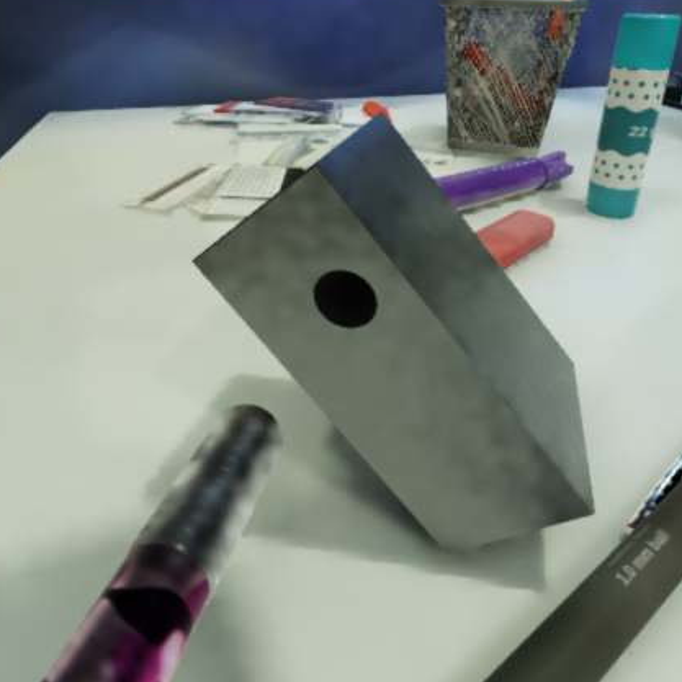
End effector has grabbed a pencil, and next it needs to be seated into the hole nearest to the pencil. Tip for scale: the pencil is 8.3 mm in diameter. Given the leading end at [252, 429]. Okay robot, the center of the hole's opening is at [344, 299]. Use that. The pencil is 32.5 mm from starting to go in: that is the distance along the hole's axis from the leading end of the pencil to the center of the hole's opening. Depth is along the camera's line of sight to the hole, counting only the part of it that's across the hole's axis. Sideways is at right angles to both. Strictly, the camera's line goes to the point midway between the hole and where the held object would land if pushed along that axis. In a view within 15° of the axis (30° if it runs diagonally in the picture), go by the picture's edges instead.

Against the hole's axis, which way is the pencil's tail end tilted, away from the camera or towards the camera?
towards
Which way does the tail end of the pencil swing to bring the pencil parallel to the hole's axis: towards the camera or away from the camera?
away
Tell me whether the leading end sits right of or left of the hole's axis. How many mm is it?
left, 2 mm
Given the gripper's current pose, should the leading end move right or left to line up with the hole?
right
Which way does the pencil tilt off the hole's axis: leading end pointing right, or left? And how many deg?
left, 2 deg
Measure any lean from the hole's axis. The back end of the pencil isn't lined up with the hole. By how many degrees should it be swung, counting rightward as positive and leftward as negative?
-2°
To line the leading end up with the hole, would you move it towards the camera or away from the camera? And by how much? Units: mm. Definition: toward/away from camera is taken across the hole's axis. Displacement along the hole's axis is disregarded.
away, 1 mm
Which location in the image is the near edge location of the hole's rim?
[359, 275]
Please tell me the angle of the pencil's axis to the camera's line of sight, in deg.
45 deg
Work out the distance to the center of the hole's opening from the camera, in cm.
9.1 cm
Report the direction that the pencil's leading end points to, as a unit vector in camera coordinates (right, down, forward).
[0.17, -0.28, 0.94]
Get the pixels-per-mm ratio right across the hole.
5.7
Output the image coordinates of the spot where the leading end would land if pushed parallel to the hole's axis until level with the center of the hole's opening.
[339, 290]
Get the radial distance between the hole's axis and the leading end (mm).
2 mm
